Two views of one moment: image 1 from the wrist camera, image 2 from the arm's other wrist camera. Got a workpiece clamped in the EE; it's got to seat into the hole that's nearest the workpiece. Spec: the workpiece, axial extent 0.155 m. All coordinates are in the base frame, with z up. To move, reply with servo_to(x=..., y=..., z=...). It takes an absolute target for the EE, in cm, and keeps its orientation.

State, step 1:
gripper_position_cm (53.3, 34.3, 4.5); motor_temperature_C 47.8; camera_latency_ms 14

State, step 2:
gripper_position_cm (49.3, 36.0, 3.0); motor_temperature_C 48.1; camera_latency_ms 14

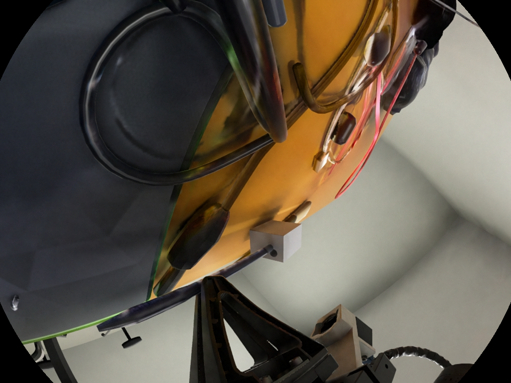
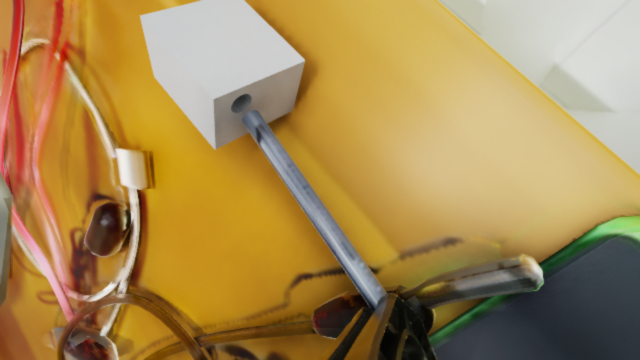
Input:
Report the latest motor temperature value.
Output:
48.1 C

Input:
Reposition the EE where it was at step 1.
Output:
servo_to(x=53.3, y=34.3, z=4.5)
